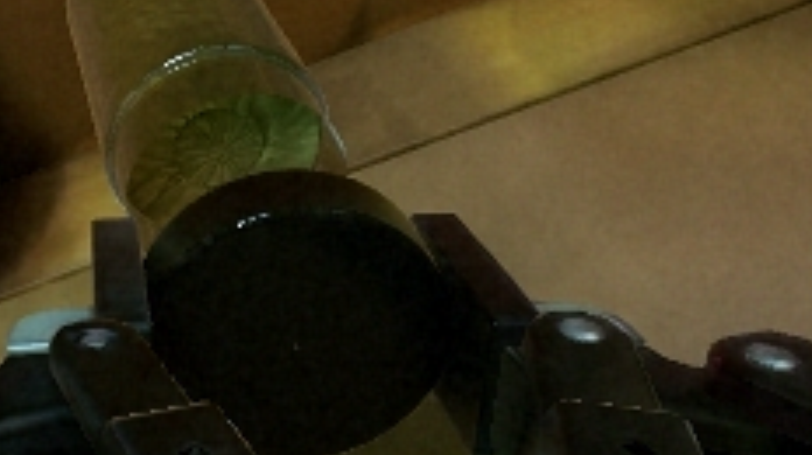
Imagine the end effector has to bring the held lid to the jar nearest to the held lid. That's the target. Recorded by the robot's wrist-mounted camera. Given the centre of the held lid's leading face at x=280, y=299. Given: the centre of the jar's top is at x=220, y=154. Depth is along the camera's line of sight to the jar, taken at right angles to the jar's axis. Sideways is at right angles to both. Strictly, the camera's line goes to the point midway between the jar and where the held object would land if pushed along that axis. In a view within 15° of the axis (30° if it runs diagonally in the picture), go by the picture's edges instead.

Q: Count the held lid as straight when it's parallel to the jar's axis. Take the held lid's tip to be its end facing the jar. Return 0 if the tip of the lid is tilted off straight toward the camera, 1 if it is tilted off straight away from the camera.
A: 1

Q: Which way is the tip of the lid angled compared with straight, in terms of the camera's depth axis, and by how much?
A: Away from the camera, 9°

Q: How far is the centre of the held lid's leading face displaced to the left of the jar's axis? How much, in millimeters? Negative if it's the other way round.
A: +0.2

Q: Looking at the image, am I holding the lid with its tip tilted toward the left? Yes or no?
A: No

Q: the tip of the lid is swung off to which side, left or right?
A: right

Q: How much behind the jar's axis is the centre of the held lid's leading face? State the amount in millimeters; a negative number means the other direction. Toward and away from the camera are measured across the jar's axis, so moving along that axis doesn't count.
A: -0.2

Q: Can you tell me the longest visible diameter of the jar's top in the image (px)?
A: 201 px

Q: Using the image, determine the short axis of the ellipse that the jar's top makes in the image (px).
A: 163 px

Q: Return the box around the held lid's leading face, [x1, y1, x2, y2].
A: [134, 167, 429, 414]

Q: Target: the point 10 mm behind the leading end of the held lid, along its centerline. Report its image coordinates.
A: x=292, y=337

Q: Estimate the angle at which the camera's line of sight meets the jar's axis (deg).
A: 35 degrees

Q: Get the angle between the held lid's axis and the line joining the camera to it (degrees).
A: 35 degrees

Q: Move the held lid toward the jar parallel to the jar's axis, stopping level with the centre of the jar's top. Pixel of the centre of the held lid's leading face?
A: x=218, y=154

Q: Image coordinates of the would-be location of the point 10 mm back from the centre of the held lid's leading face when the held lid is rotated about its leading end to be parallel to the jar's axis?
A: x=299, y=343
